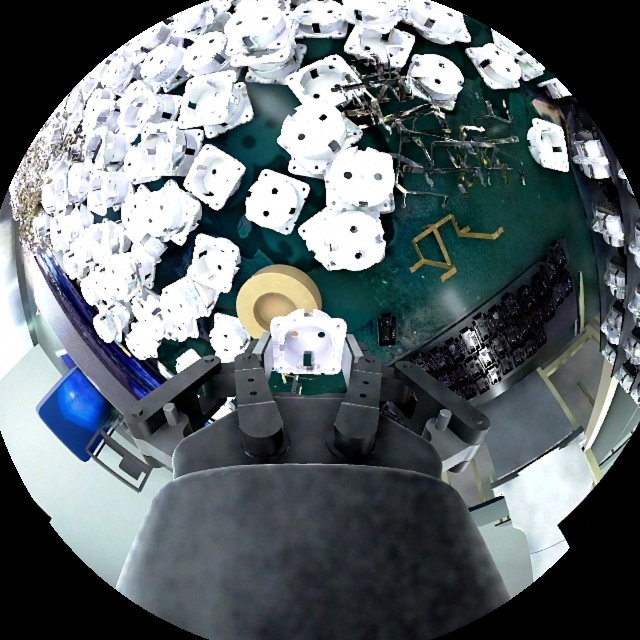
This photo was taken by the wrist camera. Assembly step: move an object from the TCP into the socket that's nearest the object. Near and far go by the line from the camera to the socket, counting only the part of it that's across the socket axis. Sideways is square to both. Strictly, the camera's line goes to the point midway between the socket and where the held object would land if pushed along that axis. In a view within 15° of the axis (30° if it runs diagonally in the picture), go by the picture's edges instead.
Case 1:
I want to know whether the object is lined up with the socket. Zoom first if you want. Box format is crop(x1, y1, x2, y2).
crop(200, 190, 420, 410)
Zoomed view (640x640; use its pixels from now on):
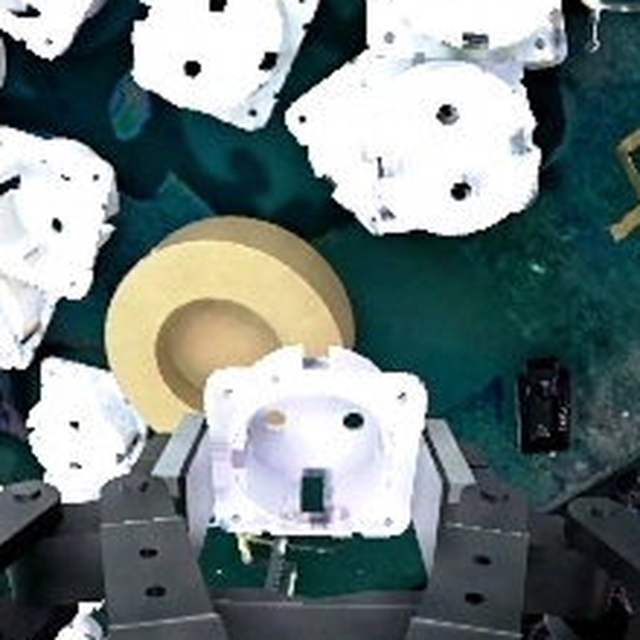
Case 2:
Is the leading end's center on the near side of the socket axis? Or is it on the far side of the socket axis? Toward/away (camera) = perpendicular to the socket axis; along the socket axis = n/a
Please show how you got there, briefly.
Leading end at [314, 417], socket at [219, 361]
Gap along the axis ≈ 35.8 mm
Pushed straight in, it lands at [333, 349]
Its miss has a component of 56.7 px to the near side
Scale that way ≈ 2.87 px/mm
Offset = 56.7 / 2.87 = 19.8 mm
So: Near side
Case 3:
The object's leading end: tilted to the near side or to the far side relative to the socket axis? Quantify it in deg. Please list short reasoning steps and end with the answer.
Leading end at [314, 417]
10 mm back along its center line: [314, 441]
If it were straight, that would be at [307, 441]
The difference has a component of 2.3 px to the near side
At about 3.42 px/mm, that's 2.3 / 3.42 = 0.7 mm
Its tail end leans asin(0.7 / 10) = 4° that way, so its leading end points to the far side
So: Far side, 4°
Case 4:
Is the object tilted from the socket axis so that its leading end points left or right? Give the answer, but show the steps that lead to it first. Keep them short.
Leading end at [314, 417]
10 mm back along its center line: [314, 441]
If it were straight, that would be at [307, 441]
The difference has a component of 5.7 px right
At about 4.24 px/mm, that's 5.7 / 4.24 = 1.3 mm
Its tail end leans asin(1.3 / 10) = 7° that way, so its leading end points left
So: Left
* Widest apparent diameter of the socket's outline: 137 px
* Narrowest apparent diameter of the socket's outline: 114 px
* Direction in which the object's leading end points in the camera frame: [-0.04, -0.50, 0.87]
